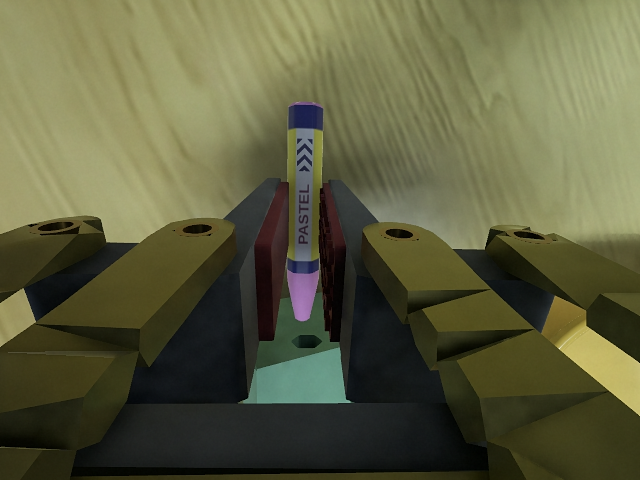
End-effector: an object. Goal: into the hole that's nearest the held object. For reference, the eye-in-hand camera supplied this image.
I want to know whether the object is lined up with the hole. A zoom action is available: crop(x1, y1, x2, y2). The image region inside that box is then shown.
crop(180, 170, 380, 370)
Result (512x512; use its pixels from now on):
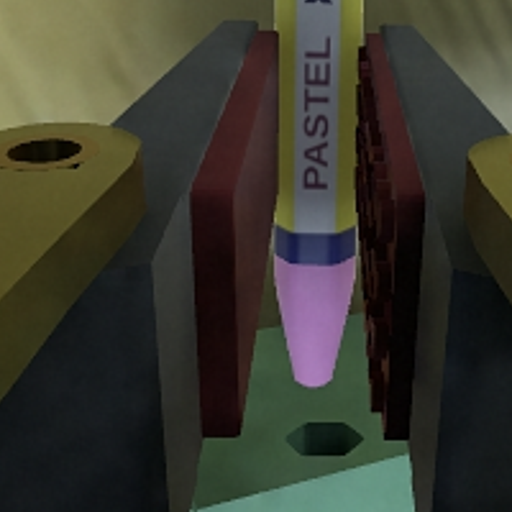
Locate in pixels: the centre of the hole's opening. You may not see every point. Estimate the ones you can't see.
(324, 438)
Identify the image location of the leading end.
(313, 381)
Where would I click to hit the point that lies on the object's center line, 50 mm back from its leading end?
(319, 33)
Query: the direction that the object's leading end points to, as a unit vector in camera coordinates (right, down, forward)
[-0.03, 0.98, 0.21]
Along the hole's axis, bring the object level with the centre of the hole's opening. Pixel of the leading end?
(312, 461)
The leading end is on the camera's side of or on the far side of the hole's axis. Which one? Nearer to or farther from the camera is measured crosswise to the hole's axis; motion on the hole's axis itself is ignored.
Camera's side
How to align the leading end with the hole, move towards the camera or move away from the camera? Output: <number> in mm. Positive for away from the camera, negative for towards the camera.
7.0
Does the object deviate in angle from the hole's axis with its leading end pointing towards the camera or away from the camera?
Away
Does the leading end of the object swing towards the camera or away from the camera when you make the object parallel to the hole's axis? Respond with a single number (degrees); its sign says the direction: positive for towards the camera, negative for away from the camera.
3
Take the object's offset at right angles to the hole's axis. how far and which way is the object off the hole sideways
1.7 mm left
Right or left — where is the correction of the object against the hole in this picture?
Right
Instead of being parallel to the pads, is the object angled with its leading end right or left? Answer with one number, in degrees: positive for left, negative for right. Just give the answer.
0
